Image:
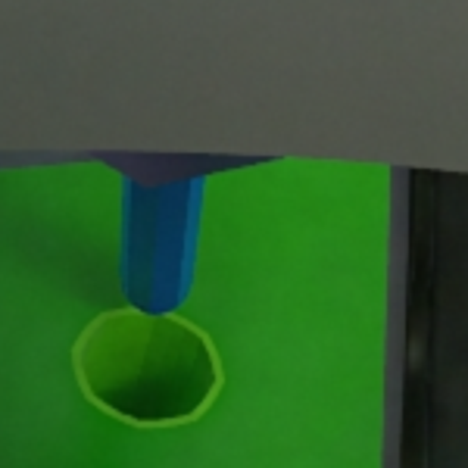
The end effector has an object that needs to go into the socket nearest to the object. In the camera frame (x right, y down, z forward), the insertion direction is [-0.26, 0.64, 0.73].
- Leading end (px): x=155, y=290
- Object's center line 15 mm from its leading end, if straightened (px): x=193, y=154
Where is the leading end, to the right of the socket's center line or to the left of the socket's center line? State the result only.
Left
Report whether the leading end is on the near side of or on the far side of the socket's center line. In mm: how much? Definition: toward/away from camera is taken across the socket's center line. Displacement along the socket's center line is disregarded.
3.7 mm to the far side
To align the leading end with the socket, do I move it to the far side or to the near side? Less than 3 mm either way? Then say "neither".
Near side
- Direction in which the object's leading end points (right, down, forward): [-0.13, 0.33, 0.94]
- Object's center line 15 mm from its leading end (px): x=160, y=222
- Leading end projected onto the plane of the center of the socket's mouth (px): x=145, y=324
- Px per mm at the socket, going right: 13.8
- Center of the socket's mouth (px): x=148, y=365
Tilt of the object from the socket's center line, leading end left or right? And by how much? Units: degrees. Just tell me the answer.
3° right
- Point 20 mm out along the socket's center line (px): x=199, y=187
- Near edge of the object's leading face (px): x=147, y=319
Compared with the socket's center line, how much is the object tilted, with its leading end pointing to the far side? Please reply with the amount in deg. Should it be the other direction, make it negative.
23
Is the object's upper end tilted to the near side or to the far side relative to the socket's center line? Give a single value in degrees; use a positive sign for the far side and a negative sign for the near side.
-23
